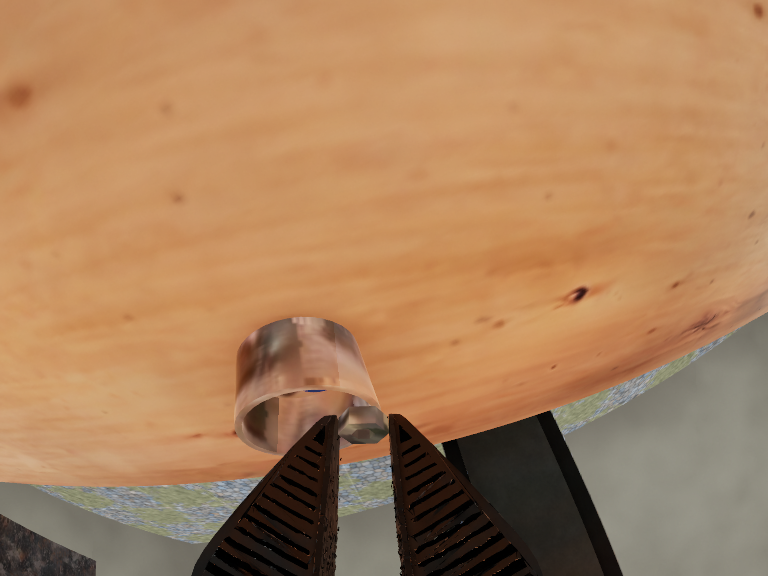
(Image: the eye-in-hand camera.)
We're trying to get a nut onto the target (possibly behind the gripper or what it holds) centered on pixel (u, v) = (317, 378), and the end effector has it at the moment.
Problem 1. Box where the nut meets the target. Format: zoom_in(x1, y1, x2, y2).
zoom_in(200, 260, 430, 490)
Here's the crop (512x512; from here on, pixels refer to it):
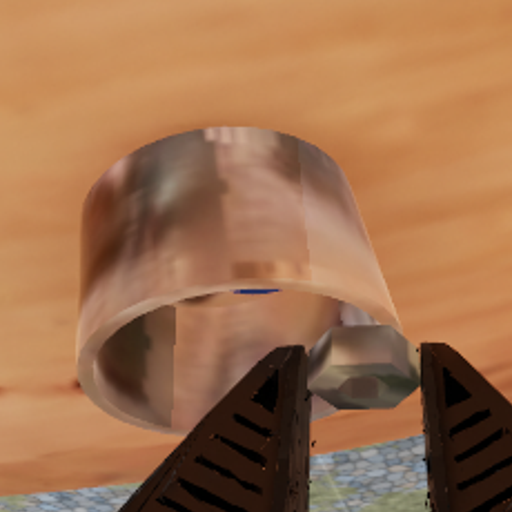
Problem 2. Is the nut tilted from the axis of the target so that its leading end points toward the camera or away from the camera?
Away
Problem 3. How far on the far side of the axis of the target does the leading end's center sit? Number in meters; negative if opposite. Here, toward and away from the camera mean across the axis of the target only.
-0.009
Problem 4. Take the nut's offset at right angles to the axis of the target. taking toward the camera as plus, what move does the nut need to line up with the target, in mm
-9 mm
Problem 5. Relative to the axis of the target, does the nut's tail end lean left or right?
Left
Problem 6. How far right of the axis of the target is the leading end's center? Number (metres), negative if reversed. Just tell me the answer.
0.011
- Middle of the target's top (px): (260,264)
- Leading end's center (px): (363,350)
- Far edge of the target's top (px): (267,294)
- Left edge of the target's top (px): (203,271)
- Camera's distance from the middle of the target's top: 12.2 cm
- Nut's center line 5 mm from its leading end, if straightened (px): (371,387)
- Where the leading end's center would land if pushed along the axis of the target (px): (336,215)
